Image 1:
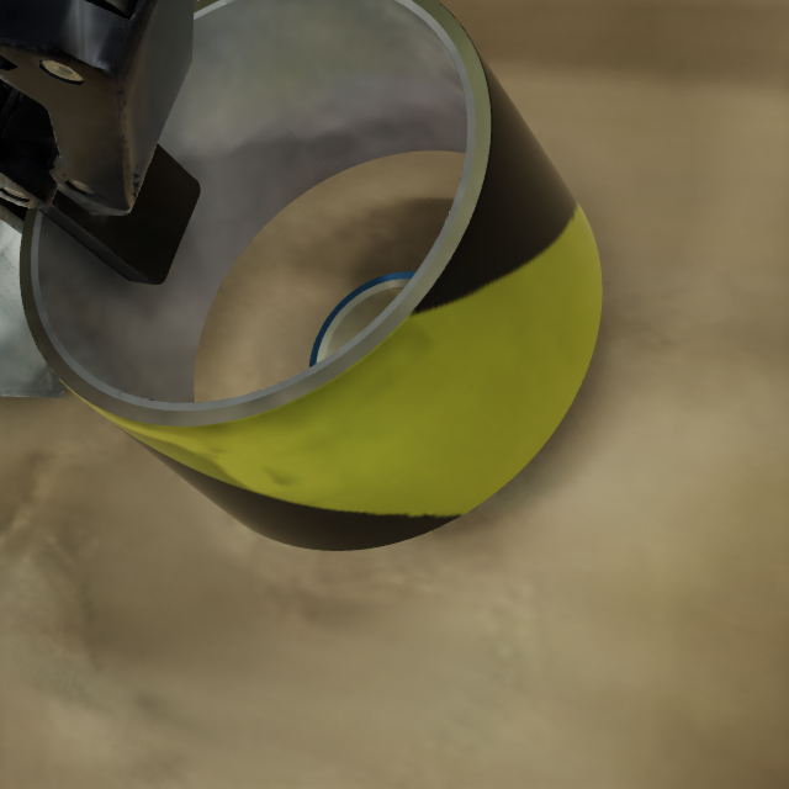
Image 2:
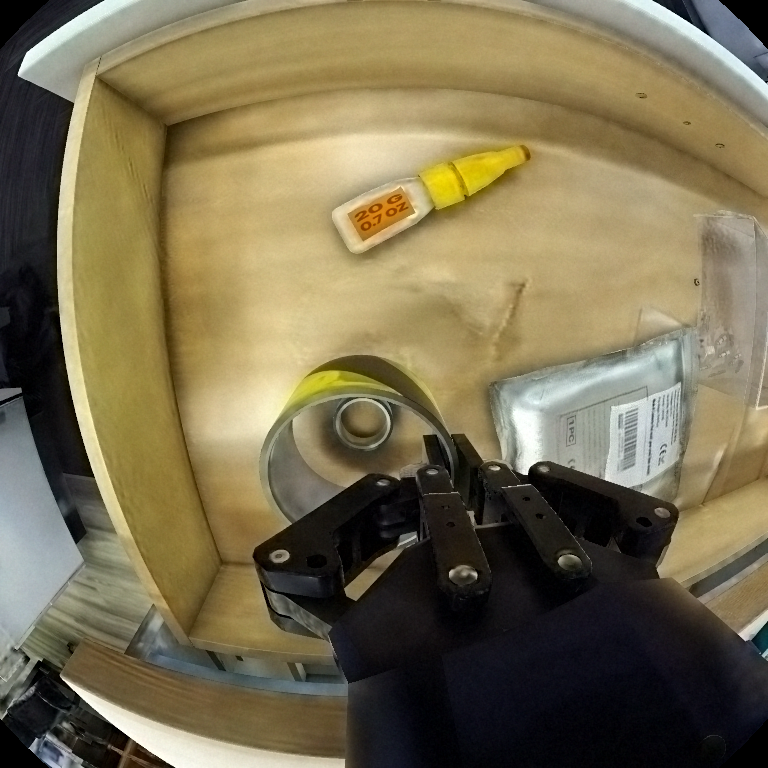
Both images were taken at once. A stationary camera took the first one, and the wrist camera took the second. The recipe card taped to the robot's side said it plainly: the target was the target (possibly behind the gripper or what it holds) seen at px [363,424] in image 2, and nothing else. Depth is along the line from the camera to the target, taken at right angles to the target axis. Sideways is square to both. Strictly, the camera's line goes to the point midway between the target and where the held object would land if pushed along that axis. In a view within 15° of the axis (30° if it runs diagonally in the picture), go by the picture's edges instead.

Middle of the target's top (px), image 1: x=389, y=354
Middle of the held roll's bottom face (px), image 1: x=379, y=332
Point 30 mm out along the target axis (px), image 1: x=314, y=284
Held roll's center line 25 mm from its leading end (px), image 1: x=318, y=266
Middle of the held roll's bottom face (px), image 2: x=362, y=431
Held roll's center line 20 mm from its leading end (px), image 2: x=361, y=448
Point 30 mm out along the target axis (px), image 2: x=361, y=446
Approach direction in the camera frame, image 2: [-0.03, -0.25, 0.97]
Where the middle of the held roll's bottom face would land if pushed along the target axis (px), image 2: x=362, y=426
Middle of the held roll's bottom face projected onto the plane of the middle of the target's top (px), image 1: x=394, y=346

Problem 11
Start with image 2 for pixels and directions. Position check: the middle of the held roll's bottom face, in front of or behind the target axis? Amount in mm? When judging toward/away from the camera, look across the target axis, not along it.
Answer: Behind, 1.8 mm

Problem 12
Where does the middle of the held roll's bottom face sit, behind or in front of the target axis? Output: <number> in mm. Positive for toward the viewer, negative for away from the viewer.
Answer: -1.8

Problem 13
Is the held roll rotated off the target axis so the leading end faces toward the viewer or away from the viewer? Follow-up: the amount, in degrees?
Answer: Toward, 3°

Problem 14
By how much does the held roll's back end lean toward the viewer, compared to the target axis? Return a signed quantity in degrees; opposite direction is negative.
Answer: -3

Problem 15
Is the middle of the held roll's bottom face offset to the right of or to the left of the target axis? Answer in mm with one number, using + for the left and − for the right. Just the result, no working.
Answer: 0.2

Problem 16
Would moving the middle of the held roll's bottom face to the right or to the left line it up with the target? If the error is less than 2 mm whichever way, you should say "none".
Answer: none

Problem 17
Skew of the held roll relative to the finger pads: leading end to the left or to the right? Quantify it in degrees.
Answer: 0°
